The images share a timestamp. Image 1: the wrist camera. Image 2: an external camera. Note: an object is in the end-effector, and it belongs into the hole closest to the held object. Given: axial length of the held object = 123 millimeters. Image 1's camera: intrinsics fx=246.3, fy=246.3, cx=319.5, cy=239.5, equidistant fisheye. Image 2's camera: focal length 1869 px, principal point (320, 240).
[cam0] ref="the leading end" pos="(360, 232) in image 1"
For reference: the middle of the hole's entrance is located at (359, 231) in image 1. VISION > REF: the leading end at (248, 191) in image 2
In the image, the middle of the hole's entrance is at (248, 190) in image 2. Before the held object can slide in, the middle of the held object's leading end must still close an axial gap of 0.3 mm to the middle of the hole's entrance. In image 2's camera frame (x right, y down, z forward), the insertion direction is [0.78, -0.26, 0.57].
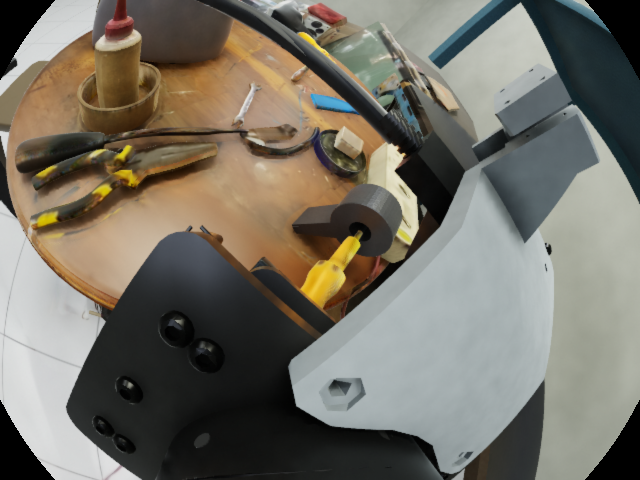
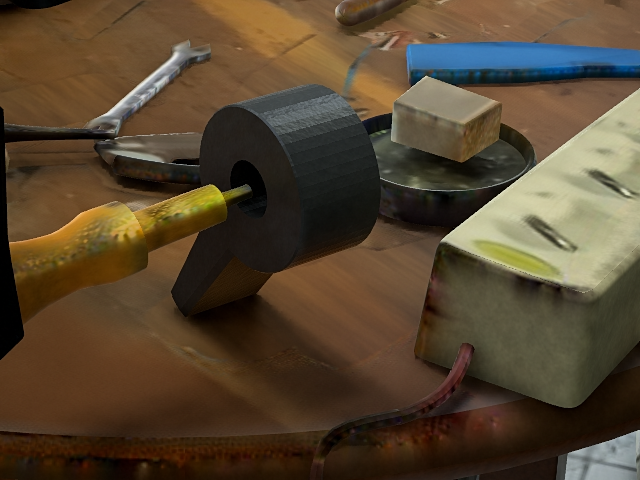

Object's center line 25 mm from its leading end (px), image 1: (343, 256)
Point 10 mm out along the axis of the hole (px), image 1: (354, 240)
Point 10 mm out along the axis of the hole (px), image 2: (219, 198)
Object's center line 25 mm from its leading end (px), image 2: (174, 219)
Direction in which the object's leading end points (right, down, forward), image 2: [0.80, -0.32, 0.51]
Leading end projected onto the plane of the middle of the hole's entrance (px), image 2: (249, 190)
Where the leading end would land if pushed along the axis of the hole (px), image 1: (360, 232)
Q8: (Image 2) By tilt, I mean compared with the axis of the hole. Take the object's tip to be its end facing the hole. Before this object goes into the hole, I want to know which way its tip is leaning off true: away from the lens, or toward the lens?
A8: Toward the lens
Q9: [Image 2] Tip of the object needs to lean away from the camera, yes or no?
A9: Yes
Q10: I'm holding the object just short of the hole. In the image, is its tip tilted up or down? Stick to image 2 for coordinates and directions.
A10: Up
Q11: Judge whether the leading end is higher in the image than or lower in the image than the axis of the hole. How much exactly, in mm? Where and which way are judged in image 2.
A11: 0.2 mm lower
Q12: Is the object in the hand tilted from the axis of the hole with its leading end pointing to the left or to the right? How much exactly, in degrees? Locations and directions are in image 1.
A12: 3° right
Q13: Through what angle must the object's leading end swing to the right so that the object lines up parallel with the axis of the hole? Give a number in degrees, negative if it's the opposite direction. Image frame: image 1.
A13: -3
